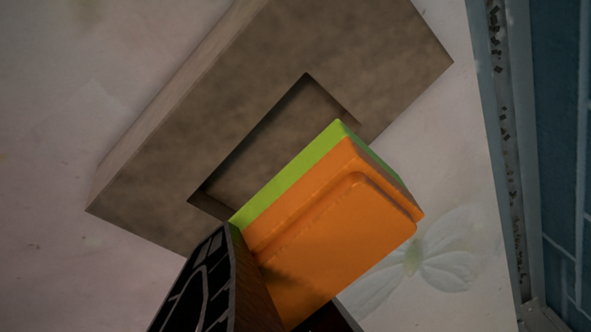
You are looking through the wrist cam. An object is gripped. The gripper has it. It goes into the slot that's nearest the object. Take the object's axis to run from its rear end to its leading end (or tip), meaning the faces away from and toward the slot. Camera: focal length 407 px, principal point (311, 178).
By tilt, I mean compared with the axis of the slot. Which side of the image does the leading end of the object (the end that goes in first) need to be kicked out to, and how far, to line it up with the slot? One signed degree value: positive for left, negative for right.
5°

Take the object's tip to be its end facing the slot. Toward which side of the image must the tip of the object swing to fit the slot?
Left

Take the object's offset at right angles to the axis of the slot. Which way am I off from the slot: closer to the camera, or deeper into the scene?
Deeper into the scene.
